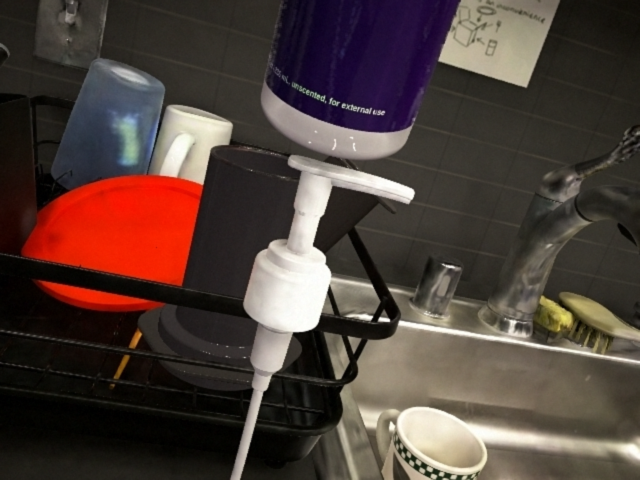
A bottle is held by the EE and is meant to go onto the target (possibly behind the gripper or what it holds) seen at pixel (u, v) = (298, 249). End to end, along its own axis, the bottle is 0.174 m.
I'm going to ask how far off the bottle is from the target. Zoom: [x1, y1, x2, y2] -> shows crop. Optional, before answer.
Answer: [150, 0, 490, 340]
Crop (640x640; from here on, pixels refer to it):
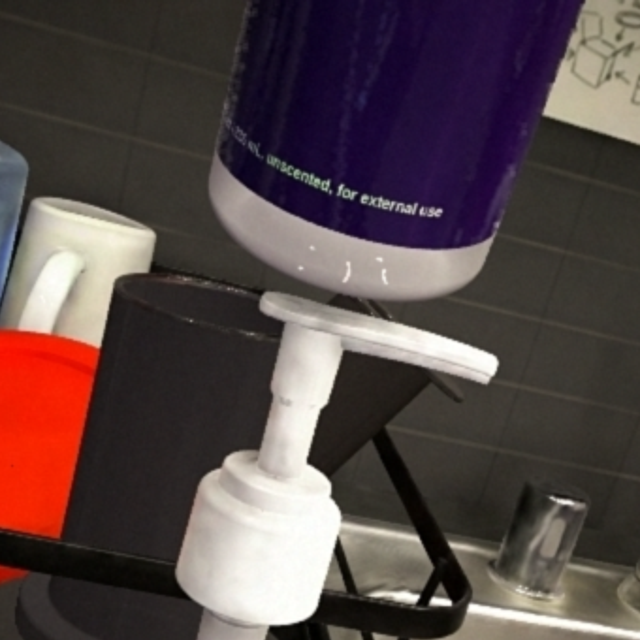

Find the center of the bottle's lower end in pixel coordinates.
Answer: [341, 238]

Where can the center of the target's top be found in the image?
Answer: [279, 469]

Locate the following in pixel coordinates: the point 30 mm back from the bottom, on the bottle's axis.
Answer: [394, 62]

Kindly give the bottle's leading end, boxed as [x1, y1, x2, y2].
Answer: [211, 177, 467, 309]

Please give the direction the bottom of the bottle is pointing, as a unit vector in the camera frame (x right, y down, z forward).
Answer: [-0.25, 0.78, 0.58]

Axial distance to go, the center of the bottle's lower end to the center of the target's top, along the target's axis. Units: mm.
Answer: 43 mm

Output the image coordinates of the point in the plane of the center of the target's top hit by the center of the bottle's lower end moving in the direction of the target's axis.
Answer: [278, 468]

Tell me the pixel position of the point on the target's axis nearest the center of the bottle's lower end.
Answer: [342, 239]

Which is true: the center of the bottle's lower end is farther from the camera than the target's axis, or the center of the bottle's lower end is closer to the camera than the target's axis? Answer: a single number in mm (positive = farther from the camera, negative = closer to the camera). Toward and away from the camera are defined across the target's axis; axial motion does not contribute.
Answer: 1

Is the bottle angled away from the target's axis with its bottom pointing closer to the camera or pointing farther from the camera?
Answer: farther

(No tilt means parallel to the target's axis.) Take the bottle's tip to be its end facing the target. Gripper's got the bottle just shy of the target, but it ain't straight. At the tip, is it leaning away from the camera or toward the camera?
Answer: Away
